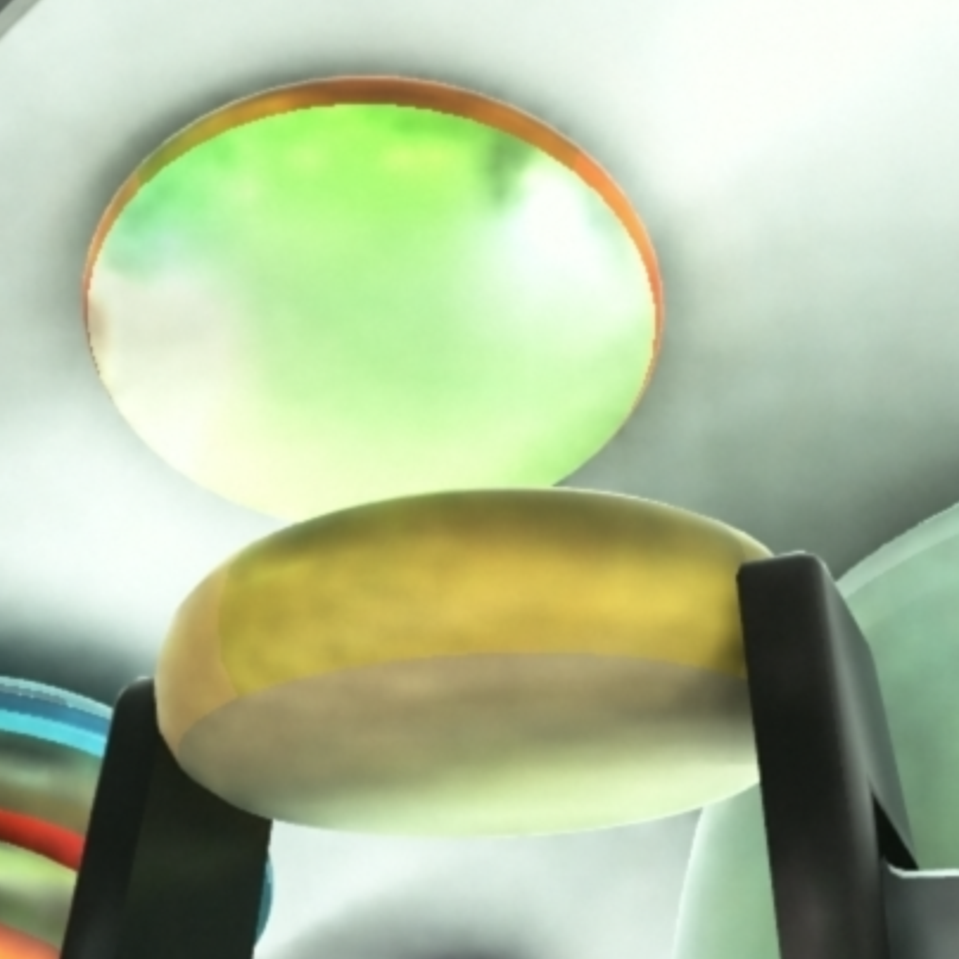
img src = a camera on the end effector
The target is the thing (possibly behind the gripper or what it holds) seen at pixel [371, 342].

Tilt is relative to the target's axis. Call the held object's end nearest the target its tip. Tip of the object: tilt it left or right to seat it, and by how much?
Right by 2.5°
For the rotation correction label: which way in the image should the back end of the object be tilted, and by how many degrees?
Left, 2.5°
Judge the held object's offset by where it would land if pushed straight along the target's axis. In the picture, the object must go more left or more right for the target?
More left
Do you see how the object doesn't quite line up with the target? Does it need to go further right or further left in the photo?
It needs to go further left.
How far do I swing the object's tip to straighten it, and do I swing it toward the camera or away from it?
20.4°, away from the camera
